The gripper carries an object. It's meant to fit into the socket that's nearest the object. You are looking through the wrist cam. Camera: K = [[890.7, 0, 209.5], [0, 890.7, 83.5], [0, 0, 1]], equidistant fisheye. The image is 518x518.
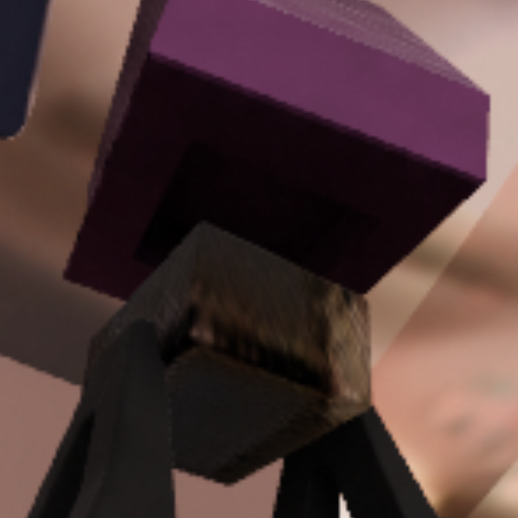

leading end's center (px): (221, 318)
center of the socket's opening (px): (245, 241)
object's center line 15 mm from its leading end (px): (213, 397)
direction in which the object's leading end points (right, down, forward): [0.10, -0.68, 0.73]
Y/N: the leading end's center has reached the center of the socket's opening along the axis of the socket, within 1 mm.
no
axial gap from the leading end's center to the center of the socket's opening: 16 mm
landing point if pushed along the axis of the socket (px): (241, 239)
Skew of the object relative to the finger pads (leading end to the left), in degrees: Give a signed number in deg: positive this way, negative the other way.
-2
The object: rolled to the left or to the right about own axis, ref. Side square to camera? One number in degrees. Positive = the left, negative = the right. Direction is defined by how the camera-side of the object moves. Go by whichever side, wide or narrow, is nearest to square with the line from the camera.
-26
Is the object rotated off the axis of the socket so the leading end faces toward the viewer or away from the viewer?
away
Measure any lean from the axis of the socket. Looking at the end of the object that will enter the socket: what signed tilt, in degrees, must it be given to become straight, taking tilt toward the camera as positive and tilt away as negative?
7°
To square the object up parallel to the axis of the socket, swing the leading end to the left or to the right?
right
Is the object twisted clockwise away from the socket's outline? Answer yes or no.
Yes
